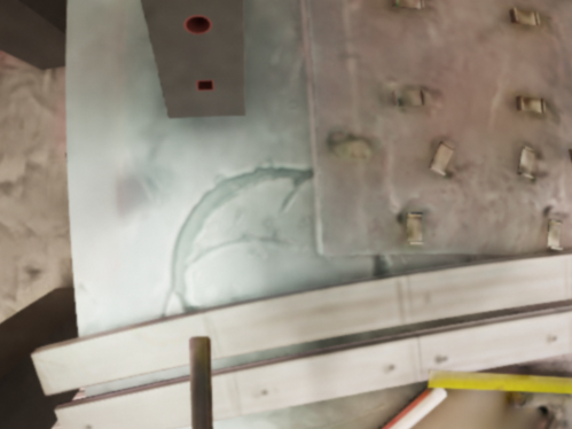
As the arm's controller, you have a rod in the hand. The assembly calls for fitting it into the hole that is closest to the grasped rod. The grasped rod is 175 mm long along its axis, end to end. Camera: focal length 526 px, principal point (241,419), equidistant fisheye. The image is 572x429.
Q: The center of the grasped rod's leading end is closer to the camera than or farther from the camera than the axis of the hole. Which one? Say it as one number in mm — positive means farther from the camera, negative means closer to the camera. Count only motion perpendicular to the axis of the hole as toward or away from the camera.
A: 7.6
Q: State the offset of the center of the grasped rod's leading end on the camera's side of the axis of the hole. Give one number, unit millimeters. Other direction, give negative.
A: -7.6
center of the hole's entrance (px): (197,24)
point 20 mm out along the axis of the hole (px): (196,63)
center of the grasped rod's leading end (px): (199,336)
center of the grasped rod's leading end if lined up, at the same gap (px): (188,330)
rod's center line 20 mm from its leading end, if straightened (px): (199,408)
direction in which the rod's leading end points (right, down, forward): [-0.02, -0.99, -0.12]
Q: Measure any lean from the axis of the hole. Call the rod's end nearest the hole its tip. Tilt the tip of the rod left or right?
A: Right
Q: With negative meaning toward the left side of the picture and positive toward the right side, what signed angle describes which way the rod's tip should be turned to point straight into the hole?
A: +2°
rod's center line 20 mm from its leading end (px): (201,408)
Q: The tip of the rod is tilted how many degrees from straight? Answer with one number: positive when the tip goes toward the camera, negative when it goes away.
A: +11°
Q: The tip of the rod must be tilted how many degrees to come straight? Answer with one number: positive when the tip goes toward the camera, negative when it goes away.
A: -11°
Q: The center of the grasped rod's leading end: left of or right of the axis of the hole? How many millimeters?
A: right, 3.0 mm
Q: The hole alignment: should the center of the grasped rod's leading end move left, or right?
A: left
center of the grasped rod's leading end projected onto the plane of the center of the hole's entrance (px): (205,39)
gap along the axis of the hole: 112.2 mm
